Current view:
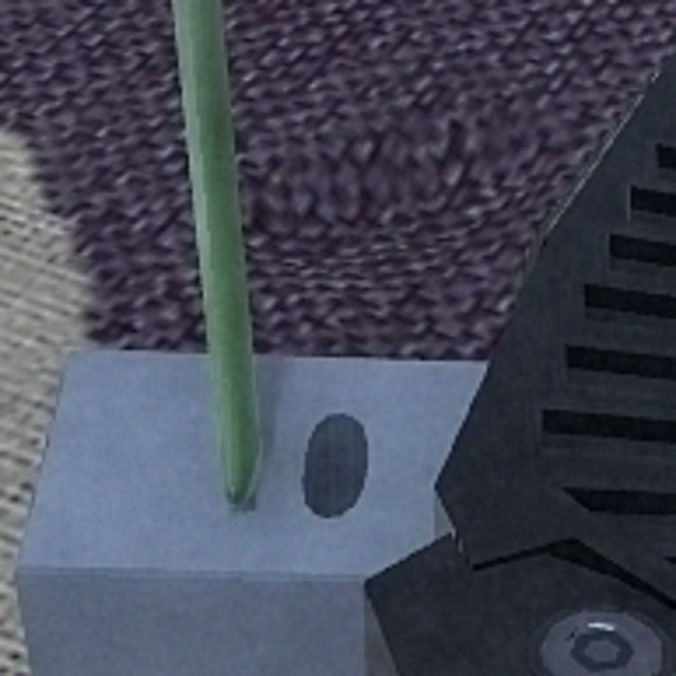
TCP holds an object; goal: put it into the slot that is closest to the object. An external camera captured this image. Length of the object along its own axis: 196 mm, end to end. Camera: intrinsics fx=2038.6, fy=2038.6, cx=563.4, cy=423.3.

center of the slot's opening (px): [336, 464]
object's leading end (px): [243, 471]
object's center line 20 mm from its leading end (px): [219, 215]
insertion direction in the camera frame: [-0.06, 0.74, 0.67]

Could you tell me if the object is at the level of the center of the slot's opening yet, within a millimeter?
yes
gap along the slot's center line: 0.09 cm
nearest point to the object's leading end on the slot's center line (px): [336, 455]
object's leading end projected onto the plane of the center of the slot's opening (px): [244, 480]
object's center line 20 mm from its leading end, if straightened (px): [229, 246]

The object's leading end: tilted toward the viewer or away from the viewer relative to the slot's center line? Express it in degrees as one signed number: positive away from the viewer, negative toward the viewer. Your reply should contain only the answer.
-11

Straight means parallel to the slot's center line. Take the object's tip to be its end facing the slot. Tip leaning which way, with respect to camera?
Toward the camera.

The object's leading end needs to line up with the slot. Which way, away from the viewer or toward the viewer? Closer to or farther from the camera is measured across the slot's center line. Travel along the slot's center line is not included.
away

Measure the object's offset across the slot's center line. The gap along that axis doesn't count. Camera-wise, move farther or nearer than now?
Farther

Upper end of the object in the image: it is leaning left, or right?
left
